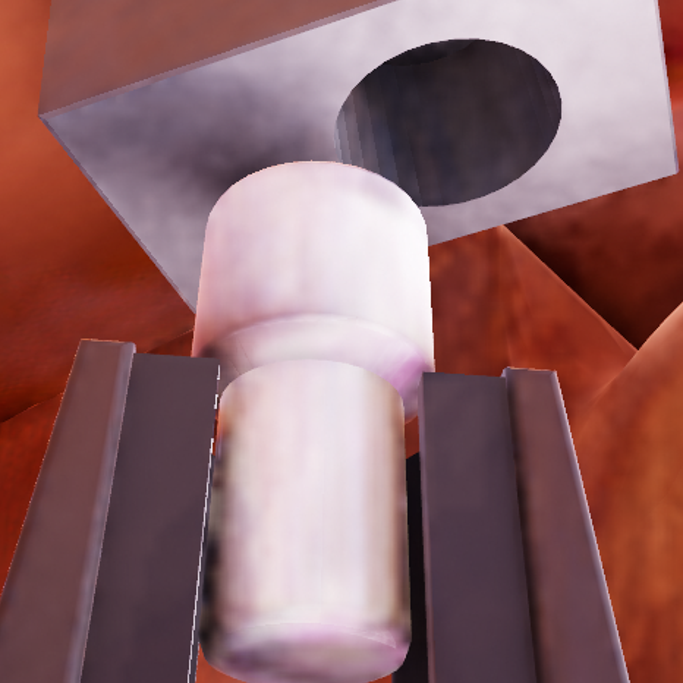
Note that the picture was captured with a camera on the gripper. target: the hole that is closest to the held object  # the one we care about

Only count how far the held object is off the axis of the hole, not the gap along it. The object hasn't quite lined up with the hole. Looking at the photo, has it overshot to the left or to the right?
It has overshot to the left.
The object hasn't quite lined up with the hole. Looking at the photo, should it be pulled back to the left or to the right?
It should be pulled back to the right.
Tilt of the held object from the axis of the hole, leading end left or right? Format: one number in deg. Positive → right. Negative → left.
+6.4
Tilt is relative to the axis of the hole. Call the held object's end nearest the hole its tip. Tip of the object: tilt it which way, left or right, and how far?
6.4° to the left
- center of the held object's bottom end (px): (316, 232)
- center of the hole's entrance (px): (448, 129)
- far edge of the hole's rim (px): (456, 204)
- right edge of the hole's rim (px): (562, 108)
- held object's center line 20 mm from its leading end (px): (312, 389)
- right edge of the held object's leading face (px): (426, 222)
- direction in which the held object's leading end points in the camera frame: [0.01, -0.77, 0.64]
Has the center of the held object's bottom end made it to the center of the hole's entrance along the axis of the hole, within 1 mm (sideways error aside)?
no
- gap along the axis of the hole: 14 mm
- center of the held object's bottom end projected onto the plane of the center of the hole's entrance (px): (306, 146)
